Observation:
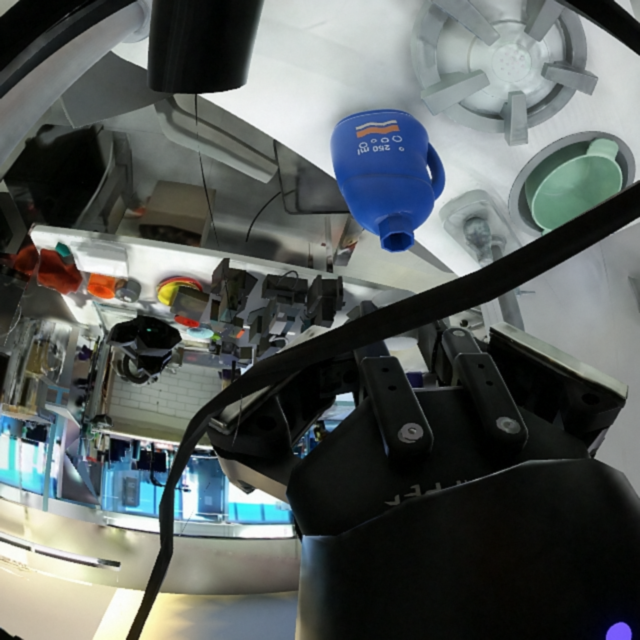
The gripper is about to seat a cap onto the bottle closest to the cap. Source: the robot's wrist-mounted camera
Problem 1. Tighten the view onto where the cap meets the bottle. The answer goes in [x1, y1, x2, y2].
[270, 200, 450, 380]
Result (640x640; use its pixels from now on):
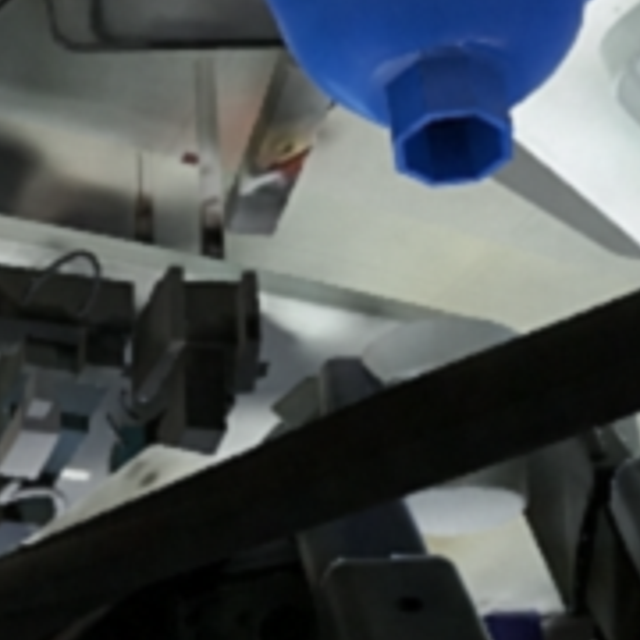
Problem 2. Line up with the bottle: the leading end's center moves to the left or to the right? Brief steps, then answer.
Leading end at (446, 358), bottle at (454, 149)
Gap along the axis ≈ 34.3 mm
Pushed straight on, it lands at (417, 166)
Its miss has a component of 38.9 px to the left
Scale that way ≈ 6.37 px/mm
Offset = 38.9 / 6.37 = 6.1 mm
Final answer: right
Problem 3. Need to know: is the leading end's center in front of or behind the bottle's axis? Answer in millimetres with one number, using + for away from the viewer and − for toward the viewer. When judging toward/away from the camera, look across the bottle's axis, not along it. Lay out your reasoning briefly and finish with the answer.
Leading end at (446, 358), bottle at (454, 149)
Gap along the axis ≈ 34.3 mm
Pushed straight on, it lands at (417, 166)
Its miss has a component of 11.4 px away from the viewer
Scale that way ≈ 3.88 px/mm
Offset = 11.4 / 3.88 = 2.9 mm
Final answer: 2.9
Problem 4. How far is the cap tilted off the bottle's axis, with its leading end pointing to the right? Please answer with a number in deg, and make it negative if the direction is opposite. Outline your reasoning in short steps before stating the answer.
Leading end at (446, 358)
20 mm back along its center line: (457, 489)
If it were straight, that would be at (462, 488)
The difference has a component of 5.0 px to the left
At about 7.35 px/mm, that's 5.0 / 7.35 = 0.7 mm
Its rear end leans asin(0.7 / 20) = 2° that way, so its leading end points to the right
Final answer: 2
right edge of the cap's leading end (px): (533, 348)
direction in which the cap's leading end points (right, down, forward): [0.02, -0.91, 0.42]
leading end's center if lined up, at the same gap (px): (487, 342)
